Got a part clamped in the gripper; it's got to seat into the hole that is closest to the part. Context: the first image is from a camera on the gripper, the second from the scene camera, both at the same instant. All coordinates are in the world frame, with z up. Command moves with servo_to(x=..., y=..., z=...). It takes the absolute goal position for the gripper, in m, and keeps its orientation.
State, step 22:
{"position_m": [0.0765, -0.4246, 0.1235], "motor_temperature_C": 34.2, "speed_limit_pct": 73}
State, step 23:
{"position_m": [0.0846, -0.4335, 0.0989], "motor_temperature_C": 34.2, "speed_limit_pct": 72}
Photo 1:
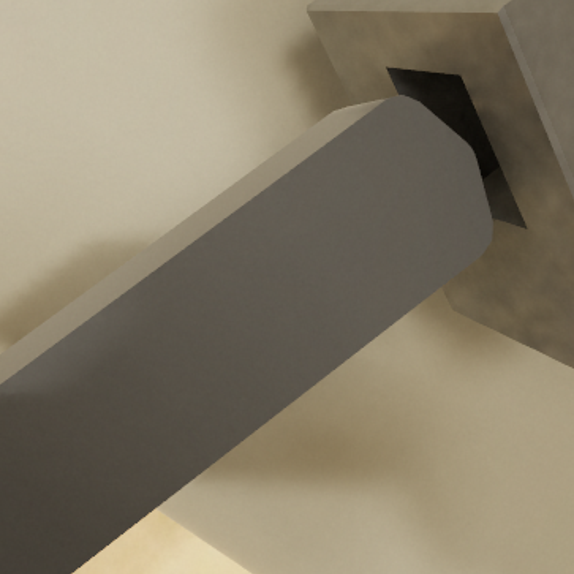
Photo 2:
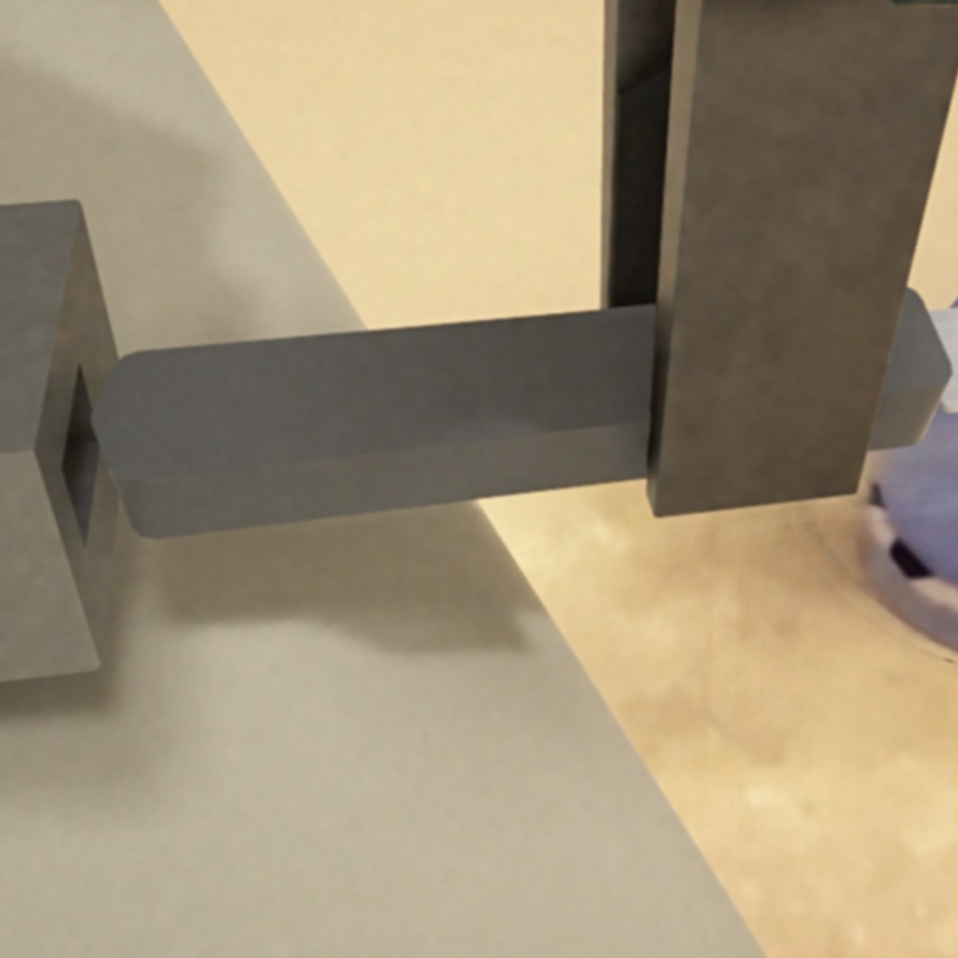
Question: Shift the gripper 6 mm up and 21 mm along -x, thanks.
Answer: servo_to(x=0.0636, y=-0.4335, z=0.1049)
